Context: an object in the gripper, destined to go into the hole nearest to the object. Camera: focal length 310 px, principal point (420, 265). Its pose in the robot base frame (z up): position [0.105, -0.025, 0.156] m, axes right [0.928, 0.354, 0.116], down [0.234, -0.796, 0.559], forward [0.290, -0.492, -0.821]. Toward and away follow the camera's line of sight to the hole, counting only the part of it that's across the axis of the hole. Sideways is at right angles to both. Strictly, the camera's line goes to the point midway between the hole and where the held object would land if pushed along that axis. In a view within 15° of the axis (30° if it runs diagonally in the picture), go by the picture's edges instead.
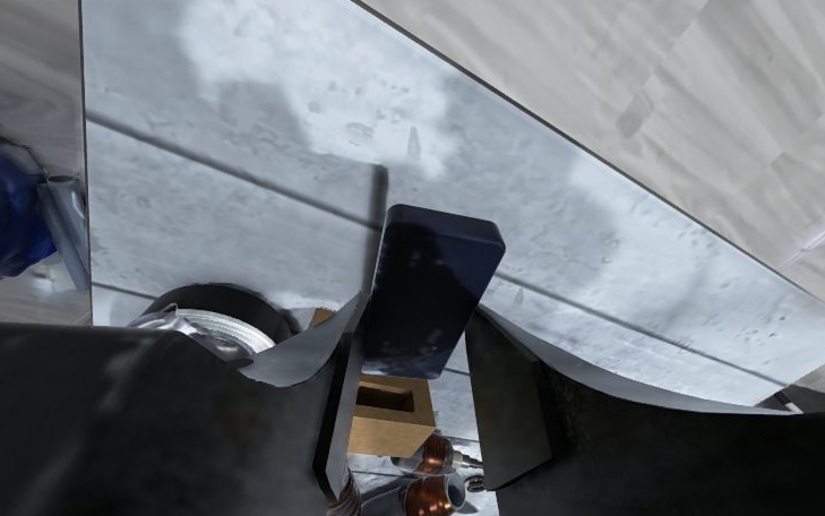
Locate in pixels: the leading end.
(398, 366)

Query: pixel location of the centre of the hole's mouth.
(379, 395)

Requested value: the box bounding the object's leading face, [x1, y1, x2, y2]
[359, 351, 435, 381]

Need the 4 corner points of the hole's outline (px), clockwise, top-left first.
(342, 378), (412, 390), (415, 413), (340, 402)

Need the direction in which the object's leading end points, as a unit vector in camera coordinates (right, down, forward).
[-0.24, 0.75, 0.62]

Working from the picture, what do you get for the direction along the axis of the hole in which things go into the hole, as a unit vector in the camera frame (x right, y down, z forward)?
[-0.45, 0.77, 0.46]

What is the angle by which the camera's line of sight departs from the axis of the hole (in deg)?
40 degrees

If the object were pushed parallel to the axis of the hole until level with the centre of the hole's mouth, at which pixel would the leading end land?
(379, 394)

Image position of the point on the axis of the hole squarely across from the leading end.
(398, 367)

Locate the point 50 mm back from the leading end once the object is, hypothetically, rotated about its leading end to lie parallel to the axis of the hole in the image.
(447, 293)

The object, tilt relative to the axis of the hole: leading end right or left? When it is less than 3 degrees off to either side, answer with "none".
Right

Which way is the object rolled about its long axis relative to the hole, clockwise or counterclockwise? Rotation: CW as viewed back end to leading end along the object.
Clockwise

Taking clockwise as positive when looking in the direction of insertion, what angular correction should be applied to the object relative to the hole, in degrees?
-4°

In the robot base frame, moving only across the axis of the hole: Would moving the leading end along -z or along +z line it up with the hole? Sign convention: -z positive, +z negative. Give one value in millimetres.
-0.5

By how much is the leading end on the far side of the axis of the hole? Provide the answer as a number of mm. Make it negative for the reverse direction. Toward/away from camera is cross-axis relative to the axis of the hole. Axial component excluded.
0.5

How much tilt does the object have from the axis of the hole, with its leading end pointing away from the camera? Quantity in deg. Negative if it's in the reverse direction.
13

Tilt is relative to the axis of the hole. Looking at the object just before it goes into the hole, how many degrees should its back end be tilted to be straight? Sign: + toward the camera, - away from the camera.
-13°

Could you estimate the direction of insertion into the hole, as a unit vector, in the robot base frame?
[-0.10, -0.99, 0.00]

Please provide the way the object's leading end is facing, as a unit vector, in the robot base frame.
[0.14, -0.98, -0.12]

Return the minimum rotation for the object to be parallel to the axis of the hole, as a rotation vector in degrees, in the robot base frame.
[-7, 1, -14]

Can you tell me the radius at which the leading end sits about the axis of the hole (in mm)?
0.5 mm

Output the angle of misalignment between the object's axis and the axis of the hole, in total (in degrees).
16 degrees
